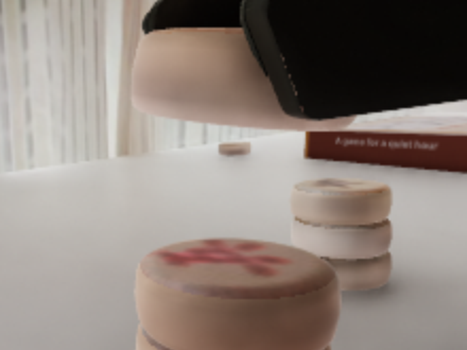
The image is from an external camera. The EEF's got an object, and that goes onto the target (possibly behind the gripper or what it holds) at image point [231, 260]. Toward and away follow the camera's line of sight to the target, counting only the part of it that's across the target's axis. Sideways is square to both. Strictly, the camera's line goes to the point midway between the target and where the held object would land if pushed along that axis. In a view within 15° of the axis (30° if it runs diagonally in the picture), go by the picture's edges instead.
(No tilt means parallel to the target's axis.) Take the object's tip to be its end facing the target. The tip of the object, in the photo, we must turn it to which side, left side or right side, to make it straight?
right
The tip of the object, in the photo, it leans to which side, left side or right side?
left
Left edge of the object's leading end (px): (131, 110)
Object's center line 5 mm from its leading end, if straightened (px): (233, 79)
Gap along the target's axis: 20 mm
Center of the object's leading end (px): (232, 119)
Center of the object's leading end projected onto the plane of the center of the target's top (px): (230, 265)
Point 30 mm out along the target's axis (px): (234, 37)
